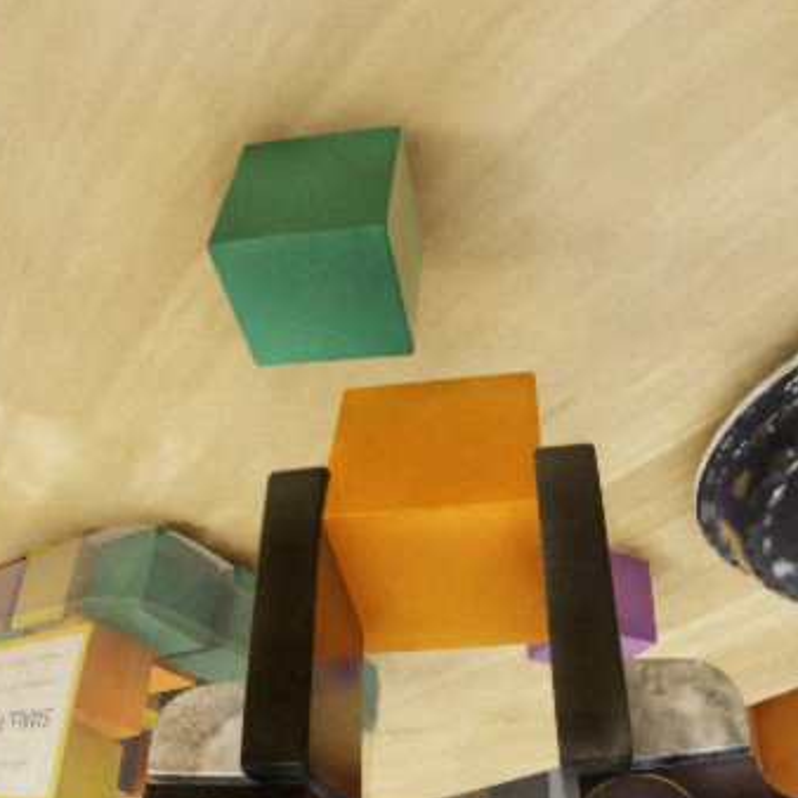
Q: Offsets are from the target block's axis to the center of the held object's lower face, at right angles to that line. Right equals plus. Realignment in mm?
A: -21.8 mm

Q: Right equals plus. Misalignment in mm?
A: 21.8 mm

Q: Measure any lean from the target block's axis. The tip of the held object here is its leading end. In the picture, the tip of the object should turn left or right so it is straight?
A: left

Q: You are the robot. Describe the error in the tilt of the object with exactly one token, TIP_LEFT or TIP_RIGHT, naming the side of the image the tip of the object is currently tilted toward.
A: TIP_RIGHT

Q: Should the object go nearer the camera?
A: Yes

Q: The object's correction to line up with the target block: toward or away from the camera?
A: Toward

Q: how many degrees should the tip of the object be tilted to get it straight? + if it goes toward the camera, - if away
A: +14°
